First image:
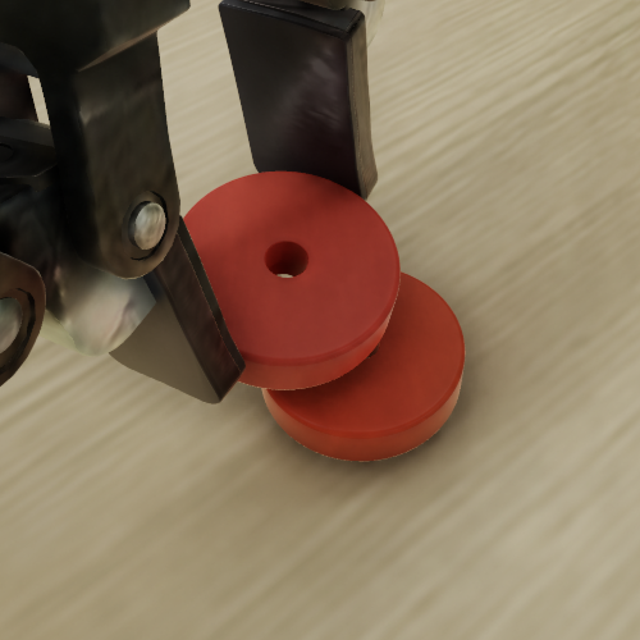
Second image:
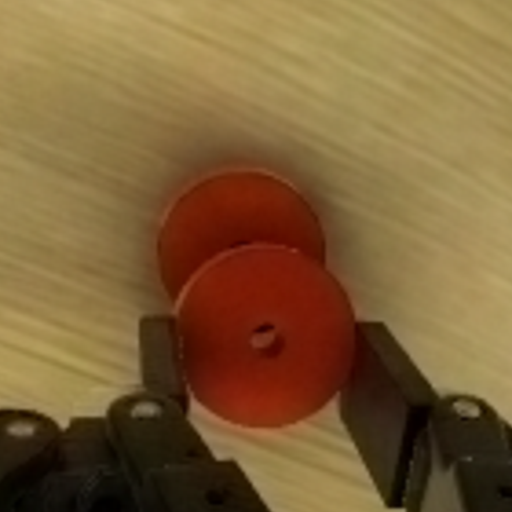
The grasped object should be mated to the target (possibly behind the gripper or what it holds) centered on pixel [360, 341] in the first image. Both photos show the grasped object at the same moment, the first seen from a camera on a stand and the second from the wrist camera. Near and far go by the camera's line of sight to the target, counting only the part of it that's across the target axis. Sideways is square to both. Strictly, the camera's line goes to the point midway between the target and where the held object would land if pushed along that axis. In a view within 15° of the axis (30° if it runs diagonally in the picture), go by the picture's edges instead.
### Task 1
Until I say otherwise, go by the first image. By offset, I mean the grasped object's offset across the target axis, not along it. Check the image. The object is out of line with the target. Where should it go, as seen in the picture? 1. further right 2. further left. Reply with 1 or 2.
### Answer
1
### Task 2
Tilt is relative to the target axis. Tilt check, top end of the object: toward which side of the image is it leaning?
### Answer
Right
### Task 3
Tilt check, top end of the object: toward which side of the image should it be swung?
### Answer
Left
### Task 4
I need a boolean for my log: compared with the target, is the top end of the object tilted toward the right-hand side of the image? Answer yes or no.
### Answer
yes
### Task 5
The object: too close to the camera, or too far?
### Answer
Too far
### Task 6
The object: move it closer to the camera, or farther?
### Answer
Closer
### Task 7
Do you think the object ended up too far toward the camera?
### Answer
No
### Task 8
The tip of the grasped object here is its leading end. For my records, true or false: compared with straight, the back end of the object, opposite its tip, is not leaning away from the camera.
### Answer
True
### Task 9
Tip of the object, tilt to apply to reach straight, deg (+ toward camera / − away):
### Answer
6.8°
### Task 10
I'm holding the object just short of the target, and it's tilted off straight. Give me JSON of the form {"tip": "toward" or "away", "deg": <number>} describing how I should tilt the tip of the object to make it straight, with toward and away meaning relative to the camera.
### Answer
{"tip": "toward", "deg": 6.8}
